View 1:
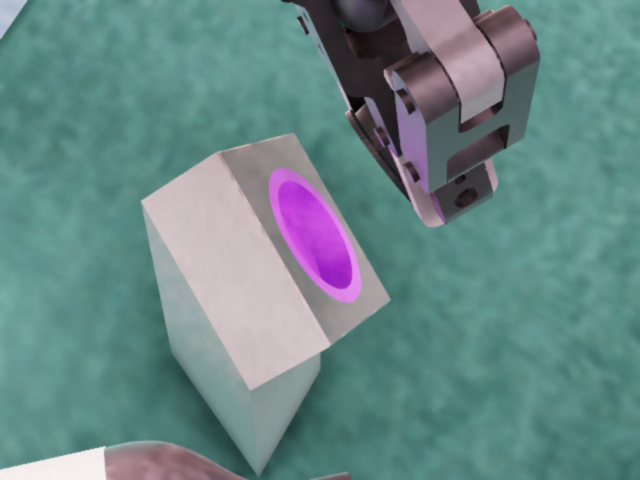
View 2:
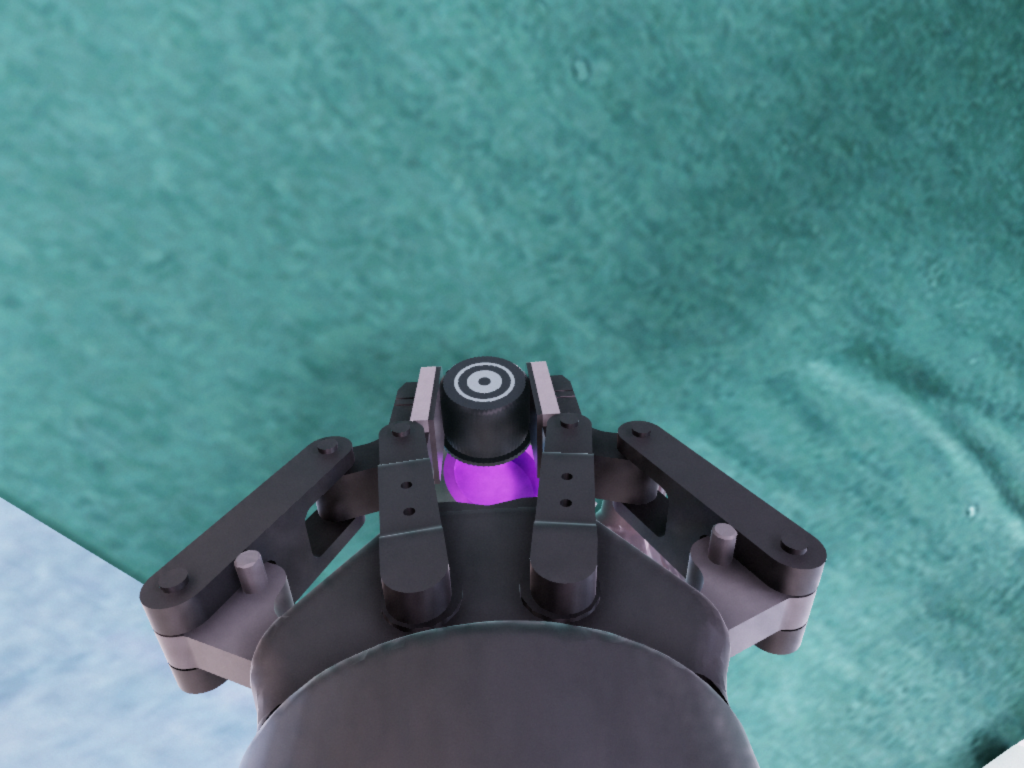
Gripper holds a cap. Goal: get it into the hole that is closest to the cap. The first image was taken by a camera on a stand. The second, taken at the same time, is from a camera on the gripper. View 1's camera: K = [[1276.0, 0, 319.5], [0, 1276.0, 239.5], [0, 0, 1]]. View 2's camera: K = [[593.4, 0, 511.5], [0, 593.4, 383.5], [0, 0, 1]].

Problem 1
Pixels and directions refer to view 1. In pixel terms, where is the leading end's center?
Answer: (382, 160)

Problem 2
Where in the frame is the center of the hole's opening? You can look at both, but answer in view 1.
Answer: (316, 234)

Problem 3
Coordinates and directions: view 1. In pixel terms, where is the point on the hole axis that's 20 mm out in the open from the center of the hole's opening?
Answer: (377, 198)

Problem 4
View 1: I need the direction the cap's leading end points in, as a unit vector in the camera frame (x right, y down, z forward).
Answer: [-0.79, 0.60, 0.15]

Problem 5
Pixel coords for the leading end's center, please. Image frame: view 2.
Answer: (486, 431)

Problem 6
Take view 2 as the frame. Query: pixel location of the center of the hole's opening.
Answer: (498, 473)

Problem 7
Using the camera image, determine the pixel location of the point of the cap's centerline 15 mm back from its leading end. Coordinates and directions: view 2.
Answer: (485, 398)

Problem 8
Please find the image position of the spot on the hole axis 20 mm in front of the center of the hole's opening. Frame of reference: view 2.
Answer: (510, 441)

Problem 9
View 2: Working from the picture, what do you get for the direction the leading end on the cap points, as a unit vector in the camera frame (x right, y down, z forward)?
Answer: [0.00, 0.76, 0.65]

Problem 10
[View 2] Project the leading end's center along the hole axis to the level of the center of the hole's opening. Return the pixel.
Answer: (473, 472)

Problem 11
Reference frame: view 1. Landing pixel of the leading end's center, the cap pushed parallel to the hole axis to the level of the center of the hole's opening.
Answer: (307, 205)

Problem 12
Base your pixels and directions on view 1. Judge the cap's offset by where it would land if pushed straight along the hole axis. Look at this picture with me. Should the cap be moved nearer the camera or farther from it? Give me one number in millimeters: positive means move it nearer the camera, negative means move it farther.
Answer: +5.2 mm

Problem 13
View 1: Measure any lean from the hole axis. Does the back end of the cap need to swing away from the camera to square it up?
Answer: No

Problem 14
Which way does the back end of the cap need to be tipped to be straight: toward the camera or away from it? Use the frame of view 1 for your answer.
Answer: The back end needs to be tipped toward the camera.

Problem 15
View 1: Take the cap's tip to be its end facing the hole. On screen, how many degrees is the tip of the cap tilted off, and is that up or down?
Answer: 6°, down

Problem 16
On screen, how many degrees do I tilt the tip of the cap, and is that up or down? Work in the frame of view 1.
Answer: 6°, up

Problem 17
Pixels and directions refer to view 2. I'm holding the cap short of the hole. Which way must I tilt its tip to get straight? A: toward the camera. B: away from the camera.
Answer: B
